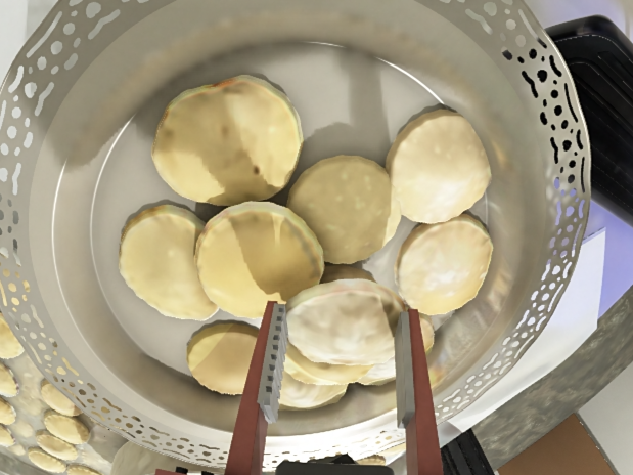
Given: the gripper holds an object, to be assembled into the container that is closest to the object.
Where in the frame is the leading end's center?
(348, 327)
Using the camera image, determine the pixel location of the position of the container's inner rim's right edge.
(522, 233)
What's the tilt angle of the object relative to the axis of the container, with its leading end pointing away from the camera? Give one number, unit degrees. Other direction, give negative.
-10.2
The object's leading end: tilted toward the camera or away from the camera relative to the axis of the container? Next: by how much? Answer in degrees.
10.2 deg toward
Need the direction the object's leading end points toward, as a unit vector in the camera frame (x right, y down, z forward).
[0.00, -0.75, 0.66]
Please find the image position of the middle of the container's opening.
(297, 287)
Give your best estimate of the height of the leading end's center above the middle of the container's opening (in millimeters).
13.0
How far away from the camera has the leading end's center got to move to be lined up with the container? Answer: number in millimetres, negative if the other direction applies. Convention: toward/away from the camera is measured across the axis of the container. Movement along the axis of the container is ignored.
-16.8
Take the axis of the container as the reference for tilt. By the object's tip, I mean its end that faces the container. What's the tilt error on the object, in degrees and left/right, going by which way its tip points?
14.7° right
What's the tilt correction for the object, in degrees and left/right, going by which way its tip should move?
14.7° left
